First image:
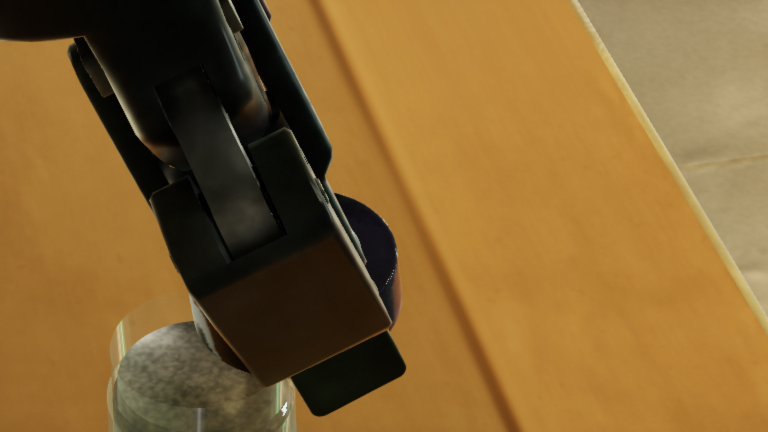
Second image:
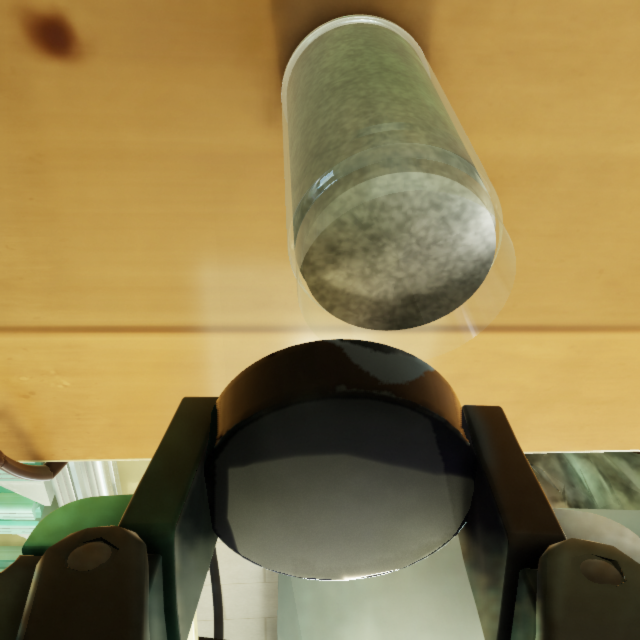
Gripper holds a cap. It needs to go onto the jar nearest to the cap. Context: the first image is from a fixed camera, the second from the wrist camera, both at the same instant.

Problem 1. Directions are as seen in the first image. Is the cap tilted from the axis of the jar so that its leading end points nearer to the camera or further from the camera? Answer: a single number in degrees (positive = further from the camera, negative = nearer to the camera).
4
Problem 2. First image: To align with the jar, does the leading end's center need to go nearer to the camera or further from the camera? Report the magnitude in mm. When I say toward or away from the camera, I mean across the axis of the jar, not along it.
further, 8.3 mm
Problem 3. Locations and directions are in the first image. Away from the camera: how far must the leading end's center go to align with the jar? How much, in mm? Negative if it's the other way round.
8.3
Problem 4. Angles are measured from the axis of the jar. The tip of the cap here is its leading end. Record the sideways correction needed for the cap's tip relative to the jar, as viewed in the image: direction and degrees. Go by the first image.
Left, 6°
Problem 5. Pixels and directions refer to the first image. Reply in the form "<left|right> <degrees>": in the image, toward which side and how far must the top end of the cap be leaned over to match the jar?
right 6
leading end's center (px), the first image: (297, 302)
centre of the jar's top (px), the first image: (200, 374)
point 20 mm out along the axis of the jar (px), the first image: (198, 306)
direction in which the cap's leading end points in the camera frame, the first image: [0.08, 0.73, 0.68]
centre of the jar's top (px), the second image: (399, 259)
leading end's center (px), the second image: (336, 440)
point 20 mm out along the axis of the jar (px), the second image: (417, 330)
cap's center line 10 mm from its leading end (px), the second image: (339, 485)
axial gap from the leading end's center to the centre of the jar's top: 27.6 mm
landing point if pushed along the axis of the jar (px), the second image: (325, 333)
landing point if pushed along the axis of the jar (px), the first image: (297, 398)
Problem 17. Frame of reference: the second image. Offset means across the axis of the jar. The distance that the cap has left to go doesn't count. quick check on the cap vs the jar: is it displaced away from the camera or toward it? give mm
away from the camera, 15.7 mm
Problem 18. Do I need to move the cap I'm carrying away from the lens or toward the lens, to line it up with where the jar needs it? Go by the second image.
I need to move it toward the lens.
